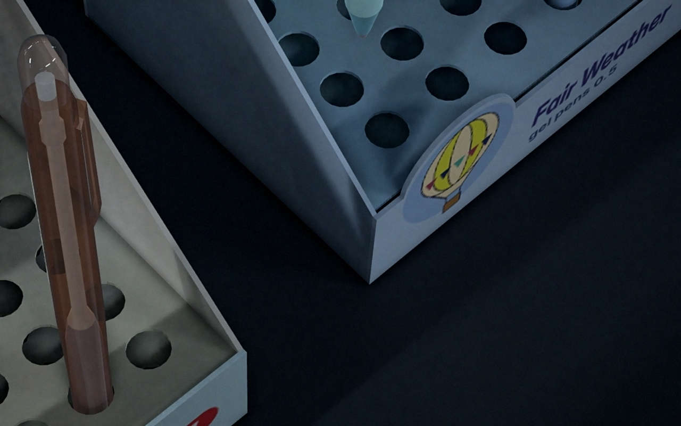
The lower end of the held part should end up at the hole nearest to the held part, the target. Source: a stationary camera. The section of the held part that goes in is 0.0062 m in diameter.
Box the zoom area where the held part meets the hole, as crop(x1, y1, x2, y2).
crop(260, 0, 420, 160)
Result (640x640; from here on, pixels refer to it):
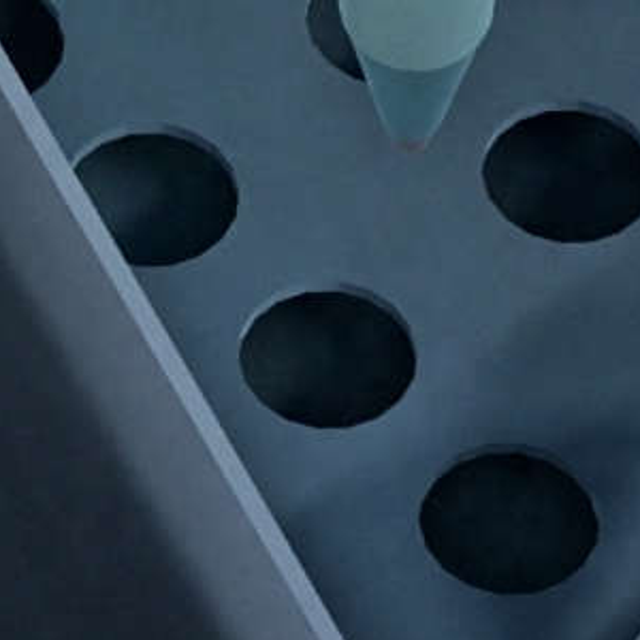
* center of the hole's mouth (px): (327, 355)
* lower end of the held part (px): (410, 139)
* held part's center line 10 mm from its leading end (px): (414, 44)
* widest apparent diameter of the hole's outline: 179 px
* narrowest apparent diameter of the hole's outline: 148 px
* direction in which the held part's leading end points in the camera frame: [-0.01, 0.50, 0.87]
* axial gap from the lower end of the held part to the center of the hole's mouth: 25.4 mm
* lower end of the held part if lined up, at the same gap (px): (339, 129)
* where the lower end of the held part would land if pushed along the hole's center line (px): (396, 364)
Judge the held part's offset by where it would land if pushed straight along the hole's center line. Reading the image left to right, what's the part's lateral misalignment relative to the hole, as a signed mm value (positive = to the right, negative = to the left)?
+4.5 mm
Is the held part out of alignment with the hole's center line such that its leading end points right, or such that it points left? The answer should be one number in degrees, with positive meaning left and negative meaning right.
-1
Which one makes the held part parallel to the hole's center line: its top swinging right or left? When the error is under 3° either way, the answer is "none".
none
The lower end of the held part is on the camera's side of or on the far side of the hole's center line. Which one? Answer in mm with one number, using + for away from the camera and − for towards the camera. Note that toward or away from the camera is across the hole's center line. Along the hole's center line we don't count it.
-0.4
